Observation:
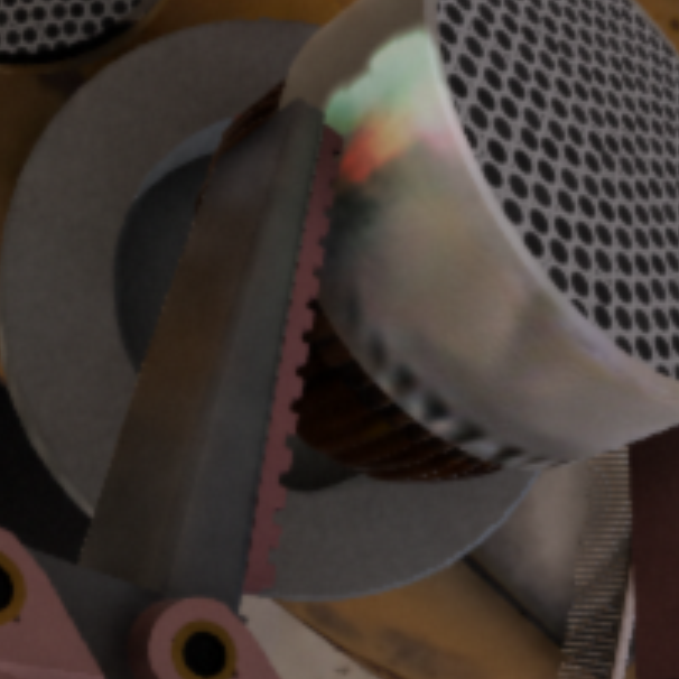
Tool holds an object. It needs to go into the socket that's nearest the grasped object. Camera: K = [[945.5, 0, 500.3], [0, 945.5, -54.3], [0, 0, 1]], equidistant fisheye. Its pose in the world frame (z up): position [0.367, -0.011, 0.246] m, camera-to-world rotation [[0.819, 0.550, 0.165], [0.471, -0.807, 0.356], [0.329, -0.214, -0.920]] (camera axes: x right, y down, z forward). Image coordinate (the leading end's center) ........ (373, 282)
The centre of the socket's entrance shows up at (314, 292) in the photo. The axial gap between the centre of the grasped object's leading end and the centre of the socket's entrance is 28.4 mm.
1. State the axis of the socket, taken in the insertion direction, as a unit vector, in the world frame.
[0.00, -0.39, -0.92]

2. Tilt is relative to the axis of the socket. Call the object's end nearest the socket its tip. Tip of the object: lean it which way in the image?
Right

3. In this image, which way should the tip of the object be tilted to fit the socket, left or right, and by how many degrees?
Right, 17.8 degrees

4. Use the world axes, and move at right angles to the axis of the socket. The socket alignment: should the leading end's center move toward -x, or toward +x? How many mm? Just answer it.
3.1 mm -x

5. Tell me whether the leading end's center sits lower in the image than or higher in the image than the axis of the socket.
Lower

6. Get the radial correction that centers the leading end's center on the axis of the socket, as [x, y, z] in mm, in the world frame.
[-3.1, 2.9, -1.2]

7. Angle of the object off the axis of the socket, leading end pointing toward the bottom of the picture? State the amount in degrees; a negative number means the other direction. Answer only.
12.1

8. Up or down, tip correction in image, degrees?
Up 12.1°
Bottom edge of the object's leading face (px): (396, 487)
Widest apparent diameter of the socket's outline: 397 px
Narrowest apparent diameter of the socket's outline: 359 px
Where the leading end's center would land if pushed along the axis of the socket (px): (321, 312)
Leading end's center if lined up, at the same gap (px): (365, 259)
